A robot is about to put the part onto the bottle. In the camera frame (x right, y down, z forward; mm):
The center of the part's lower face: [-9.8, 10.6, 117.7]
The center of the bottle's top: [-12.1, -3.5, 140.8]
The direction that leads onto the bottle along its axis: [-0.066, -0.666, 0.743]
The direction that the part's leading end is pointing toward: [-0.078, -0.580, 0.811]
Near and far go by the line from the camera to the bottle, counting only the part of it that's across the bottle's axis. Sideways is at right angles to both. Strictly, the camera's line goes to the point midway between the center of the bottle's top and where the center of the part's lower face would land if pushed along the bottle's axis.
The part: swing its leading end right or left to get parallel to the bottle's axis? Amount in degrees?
0°
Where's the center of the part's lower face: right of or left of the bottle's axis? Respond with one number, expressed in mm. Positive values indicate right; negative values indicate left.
0.3
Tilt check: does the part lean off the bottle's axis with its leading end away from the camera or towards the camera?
away
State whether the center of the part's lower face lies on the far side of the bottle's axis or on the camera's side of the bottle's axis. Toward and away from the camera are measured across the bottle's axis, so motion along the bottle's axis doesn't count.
camera's side
